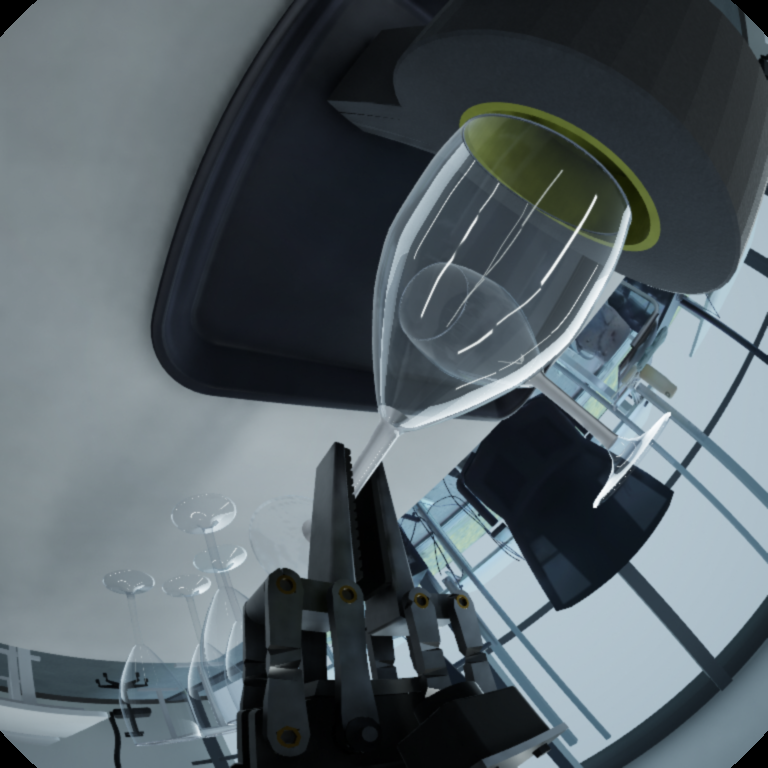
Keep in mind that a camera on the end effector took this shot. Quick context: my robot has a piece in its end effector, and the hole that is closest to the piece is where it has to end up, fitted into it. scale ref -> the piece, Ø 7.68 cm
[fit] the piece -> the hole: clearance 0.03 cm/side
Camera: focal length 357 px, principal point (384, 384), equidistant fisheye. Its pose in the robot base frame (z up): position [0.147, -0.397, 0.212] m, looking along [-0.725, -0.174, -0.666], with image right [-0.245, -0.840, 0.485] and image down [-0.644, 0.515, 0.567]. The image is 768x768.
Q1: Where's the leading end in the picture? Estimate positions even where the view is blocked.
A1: (545, 177)

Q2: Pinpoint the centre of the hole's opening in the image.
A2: (557, 182)

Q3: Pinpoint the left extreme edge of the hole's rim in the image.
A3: (468, 132)

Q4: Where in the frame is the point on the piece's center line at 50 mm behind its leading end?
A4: (479, 285)

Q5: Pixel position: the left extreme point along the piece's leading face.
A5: (462, 132)

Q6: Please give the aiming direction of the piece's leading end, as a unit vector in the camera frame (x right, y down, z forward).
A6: [0.50, -0.81, -0.30]

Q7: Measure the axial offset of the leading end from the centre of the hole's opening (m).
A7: 0.0013 m

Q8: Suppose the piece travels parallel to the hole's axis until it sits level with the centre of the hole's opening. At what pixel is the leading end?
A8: (547, 174)

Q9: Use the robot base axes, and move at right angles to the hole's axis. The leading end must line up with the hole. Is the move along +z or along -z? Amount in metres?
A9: +z, 0.0029 m

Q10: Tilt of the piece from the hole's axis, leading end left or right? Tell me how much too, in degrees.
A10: left, 1°

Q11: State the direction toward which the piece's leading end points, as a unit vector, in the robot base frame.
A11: [0.62, -0.78, -0.01]

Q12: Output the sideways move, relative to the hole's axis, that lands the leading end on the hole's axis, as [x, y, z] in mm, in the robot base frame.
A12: [-3.0, -2.4, 2.9]

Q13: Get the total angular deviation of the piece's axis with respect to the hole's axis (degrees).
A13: 1°
